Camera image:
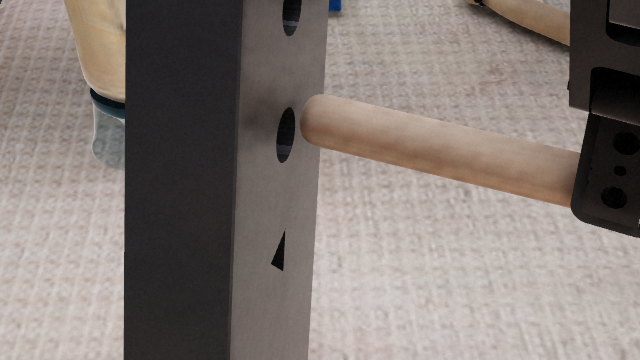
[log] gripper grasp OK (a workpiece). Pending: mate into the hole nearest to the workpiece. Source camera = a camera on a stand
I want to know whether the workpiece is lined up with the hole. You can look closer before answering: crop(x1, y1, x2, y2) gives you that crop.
crop(250, 0, 480, 230)
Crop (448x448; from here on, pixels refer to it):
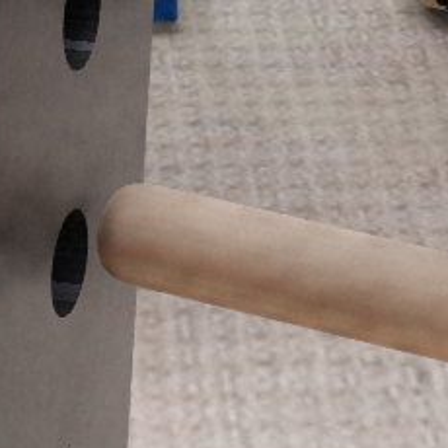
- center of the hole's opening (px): (69, 263)
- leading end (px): (108, 226)
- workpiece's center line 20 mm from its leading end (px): (233, 255)
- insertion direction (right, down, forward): [-0.95, -0.14, 0.27]
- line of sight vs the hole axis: 73°
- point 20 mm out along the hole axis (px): (202, 282)
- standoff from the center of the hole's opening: 0.31 cm
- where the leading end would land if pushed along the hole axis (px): (88, 223)
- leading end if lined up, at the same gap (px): (90, 266)
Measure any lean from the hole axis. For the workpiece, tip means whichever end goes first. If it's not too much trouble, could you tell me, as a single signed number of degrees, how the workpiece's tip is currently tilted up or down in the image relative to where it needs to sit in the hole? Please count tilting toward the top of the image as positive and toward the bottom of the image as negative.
+5°
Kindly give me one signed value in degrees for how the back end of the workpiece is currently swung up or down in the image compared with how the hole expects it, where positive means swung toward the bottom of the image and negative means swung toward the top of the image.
+5°
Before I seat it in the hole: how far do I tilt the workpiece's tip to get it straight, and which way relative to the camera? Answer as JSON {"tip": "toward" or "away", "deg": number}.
{"tip": "toward", "deg": 5}
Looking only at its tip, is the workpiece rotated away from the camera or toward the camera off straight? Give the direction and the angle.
Away from the camera, 5°
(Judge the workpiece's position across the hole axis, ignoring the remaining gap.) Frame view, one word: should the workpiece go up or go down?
down
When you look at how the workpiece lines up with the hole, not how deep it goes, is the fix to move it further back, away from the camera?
No
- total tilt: 7°
